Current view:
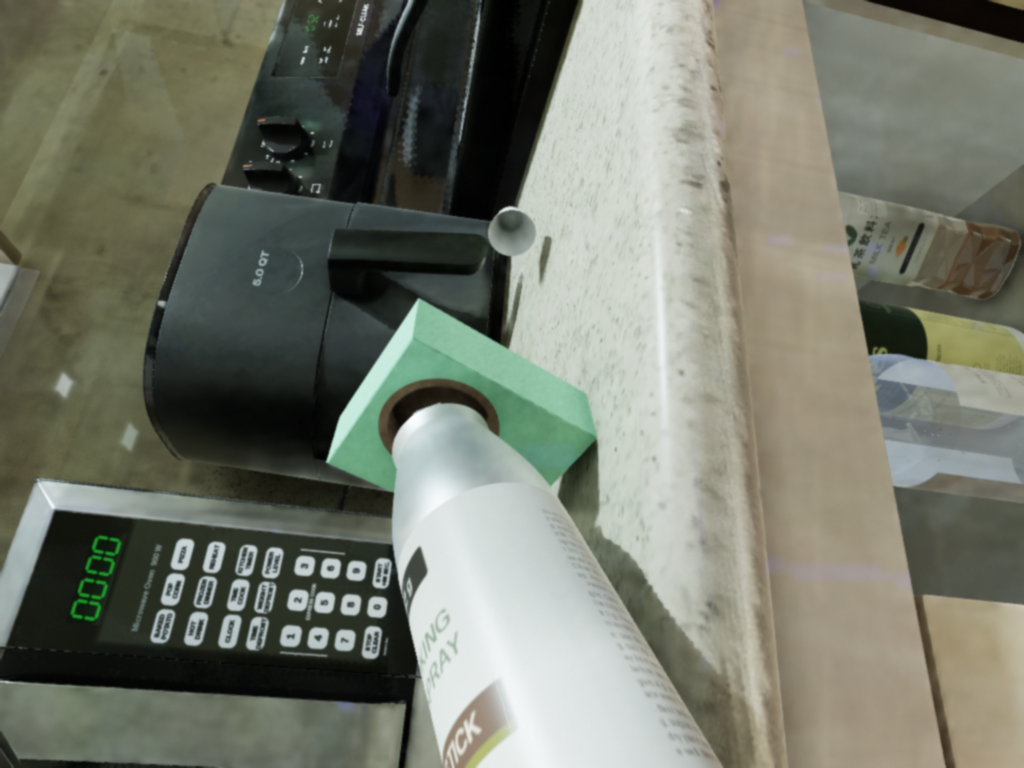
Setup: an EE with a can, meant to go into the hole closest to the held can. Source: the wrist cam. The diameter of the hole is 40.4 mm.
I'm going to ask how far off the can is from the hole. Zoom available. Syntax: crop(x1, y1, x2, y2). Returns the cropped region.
crop(140, 168, 740, 768)
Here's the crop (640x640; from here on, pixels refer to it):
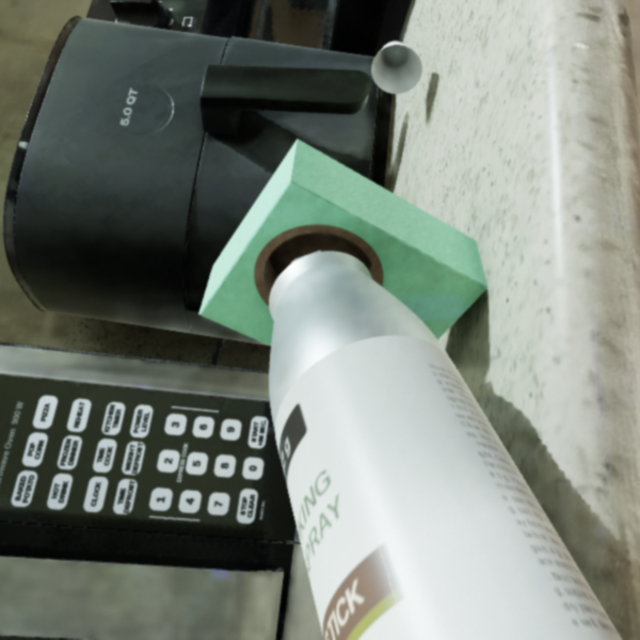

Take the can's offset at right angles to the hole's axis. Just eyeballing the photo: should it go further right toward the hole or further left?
It should go further right.

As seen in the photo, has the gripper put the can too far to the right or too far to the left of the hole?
It has put it too far to the left.

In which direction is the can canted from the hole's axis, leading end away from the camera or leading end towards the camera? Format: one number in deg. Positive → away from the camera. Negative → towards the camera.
5

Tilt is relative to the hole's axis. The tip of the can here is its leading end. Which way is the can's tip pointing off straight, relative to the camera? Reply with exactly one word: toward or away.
away

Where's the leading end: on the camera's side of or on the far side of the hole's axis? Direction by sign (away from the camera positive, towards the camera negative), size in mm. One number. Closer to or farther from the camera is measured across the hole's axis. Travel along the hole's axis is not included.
-5.3

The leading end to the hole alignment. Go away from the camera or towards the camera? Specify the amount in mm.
away, 5.3 mm

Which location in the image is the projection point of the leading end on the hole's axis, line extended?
[318, 292]

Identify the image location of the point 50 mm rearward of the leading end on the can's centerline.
[353, 373]

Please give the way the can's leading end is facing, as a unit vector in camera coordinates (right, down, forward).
[-0.32, -0.48, 0.82]

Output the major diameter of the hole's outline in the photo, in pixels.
110 px

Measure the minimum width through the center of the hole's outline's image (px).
86 px

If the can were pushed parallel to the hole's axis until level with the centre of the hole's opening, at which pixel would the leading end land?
[316, 266]

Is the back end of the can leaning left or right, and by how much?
Right, 16°

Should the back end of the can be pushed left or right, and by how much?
Left, 16°

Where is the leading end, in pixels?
[314, 281]

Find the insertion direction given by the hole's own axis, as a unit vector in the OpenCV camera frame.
[-0.05, -0.56, 0.83]

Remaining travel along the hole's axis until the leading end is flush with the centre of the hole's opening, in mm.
8.6 mm

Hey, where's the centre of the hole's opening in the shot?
[319, 278]
